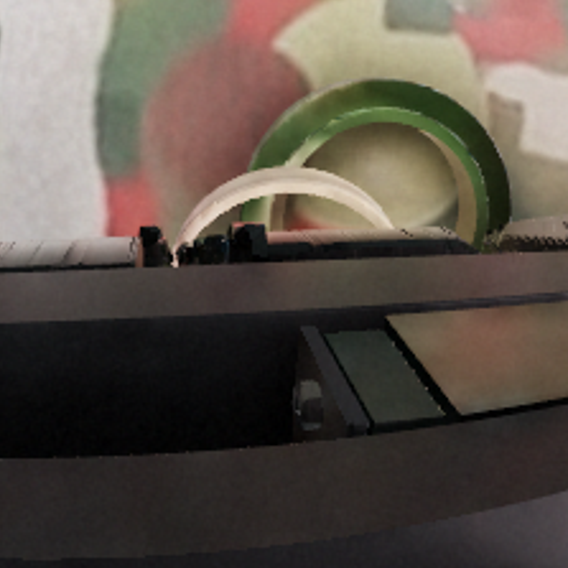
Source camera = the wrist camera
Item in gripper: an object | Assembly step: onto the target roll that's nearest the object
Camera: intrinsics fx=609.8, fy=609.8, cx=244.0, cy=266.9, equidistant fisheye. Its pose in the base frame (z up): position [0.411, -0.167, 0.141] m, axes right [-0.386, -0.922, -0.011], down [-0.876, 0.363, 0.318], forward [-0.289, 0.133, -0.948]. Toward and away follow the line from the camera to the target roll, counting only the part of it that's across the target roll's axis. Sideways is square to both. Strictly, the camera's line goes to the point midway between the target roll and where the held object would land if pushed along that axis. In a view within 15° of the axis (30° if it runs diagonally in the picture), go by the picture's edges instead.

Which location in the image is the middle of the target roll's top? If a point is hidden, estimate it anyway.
(383, 222)
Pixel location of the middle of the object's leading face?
(287, 282)
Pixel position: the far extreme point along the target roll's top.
(430, 339)
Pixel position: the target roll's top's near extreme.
(325, 89)
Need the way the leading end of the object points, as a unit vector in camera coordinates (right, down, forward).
[0.03, -0.39, 0.92]
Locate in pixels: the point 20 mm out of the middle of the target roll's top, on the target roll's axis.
(404, 248)
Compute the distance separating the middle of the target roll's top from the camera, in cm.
13.5 cm
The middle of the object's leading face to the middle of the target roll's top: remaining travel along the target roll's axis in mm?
9.0 mm
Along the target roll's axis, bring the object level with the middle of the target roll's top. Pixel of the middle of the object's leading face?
(285, 268)
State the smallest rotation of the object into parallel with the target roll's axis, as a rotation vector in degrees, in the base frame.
[2, 4, 0]
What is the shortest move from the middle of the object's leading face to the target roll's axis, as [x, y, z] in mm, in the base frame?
[1.8, -24.1, 0.0]
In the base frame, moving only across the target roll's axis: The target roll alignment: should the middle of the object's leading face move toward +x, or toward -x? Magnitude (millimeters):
+x, 1.8 mm
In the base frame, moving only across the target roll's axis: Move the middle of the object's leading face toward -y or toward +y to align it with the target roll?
-y
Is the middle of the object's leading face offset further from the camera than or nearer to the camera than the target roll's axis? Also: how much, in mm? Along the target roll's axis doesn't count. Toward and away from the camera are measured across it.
Further, 0.4 mm
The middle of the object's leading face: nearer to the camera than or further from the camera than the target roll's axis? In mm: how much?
Further, 0.4 mm
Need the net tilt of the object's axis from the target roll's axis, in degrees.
4°
